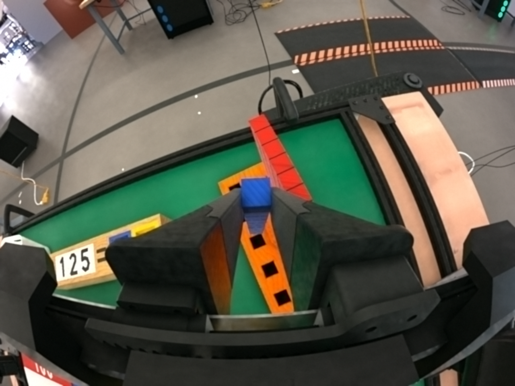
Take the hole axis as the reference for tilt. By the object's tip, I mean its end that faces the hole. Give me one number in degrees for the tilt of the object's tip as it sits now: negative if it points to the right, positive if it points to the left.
+10°

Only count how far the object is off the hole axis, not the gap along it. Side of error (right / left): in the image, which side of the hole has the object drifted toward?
Right

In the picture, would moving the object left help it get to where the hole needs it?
Yes

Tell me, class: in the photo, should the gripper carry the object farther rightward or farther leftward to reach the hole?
It should carry it farther leftward.

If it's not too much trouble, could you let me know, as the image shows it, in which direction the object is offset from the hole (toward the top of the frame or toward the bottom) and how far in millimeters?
Toward the top of the frame, 9.4 mm

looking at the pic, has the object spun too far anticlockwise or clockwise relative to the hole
clockwise

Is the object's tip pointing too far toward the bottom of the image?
No

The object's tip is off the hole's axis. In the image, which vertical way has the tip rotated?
Up
